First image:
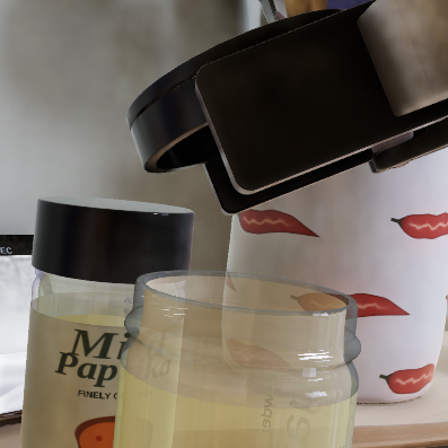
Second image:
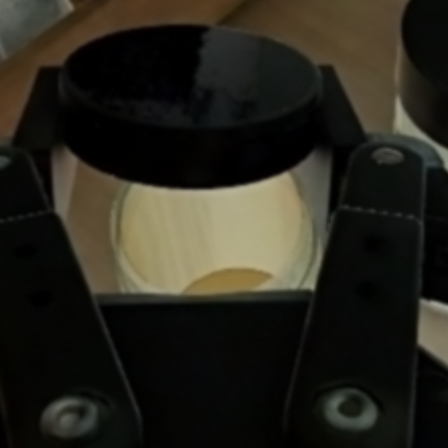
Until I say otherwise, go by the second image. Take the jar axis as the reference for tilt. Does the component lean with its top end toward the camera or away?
away
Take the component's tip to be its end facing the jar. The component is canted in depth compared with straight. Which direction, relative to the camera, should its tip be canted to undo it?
Away from the camera
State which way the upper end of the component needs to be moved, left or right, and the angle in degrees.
Left, 13 degrees
